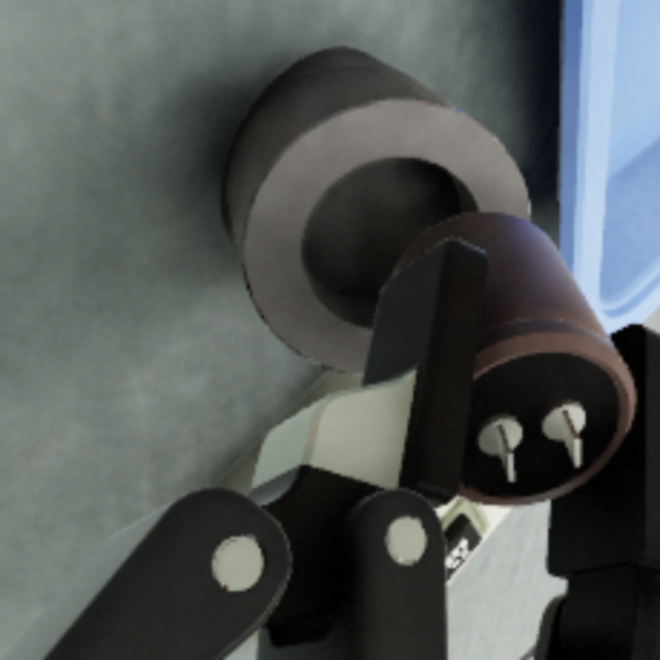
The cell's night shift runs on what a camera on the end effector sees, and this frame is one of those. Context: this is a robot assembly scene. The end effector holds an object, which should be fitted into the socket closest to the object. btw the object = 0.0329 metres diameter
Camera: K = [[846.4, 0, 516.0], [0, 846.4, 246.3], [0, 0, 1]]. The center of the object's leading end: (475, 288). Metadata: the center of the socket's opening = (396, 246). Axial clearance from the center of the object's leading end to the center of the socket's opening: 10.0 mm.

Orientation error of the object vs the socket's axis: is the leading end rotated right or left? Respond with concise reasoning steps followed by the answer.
Leading end at (475, 288)
30 mm back along its center line: (517, 391)
If it were straight, that would be at (539, 366)
The difference has a component of 20.9 px left
At about 6.16 px/mm, that's 20.9 / 6.16 = 3.4 mm
Its back end leans asin(3.4 / 30) = 7° that way, so its leading end points right
=> right

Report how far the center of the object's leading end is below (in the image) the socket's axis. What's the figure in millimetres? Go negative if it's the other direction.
6.3

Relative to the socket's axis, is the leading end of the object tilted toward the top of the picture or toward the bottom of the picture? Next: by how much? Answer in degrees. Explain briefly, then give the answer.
Leading end at (475, 288)
30 mm back along its center line: (517, 391)
If it were straight, that would be at (539, 366)
The difference has a component of 22.5 px toward the bottom of the picture
At about 5.62 px/mm, that's 22.5 / 5.62 = 4.0 mm
Its back end leans asin(4.0 / 30) = 8° that way, so its leading end points toward the top of the picture
=> 8 deg up

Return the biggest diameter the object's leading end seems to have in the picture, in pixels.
179

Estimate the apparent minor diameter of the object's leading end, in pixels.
146

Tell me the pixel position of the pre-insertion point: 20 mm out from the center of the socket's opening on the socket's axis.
(425, 289)

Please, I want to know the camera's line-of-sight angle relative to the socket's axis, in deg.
25

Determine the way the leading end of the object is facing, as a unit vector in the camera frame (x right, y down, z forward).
[-0.25, -0.49, 0.83]

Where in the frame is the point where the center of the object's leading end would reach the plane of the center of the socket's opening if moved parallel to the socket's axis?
(459, 267)

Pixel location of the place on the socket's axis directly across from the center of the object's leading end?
(409, 266)
